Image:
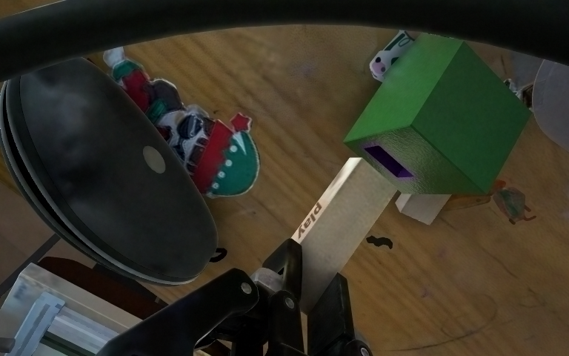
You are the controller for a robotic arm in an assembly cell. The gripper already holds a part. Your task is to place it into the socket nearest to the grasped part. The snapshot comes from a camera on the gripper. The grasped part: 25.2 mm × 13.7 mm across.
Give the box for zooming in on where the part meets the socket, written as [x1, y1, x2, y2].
[190, 56, 490, 356]
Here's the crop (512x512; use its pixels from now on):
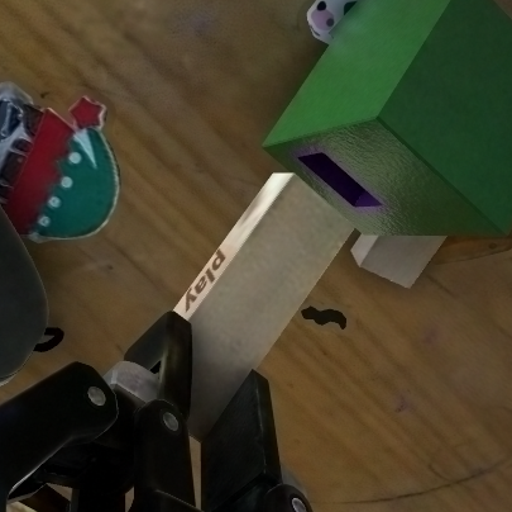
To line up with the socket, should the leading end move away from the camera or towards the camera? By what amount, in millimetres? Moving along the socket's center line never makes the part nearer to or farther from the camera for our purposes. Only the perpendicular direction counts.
away, 14.1 mm
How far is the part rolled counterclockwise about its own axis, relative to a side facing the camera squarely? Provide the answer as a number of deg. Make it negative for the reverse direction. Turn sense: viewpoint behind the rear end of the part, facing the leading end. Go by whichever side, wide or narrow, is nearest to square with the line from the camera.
-25
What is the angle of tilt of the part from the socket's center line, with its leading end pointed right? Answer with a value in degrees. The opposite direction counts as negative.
3
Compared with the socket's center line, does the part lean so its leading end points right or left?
right
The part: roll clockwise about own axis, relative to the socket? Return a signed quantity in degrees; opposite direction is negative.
0
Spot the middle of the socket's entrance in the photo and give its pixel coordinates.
(339, 181)
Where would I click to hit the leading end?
(314, 199)
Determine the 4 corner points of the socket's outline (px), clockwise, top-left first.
(296, 157), (322, 152), (383, 205), (354, 207)
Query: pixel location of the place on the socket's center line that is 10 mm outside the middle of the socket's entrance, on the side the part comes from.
(323, 206)
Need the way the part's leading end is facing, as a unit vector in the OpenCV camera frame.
[0.60, -0.79, 0.13]
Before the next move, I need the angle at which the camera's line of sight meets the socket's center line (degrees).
67°
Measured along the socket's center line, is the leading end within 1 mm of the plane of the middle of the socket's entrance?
no
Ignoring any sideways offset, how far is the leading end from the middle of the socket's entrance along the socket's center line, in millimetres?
14.7 mm
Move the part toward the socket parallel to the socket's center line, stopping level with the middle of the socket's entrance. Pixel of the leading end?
(339, 159)
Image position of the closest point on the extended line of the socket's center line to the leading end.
(315, 218)
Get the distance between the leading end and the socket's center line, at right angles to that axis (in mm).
14.5 mm
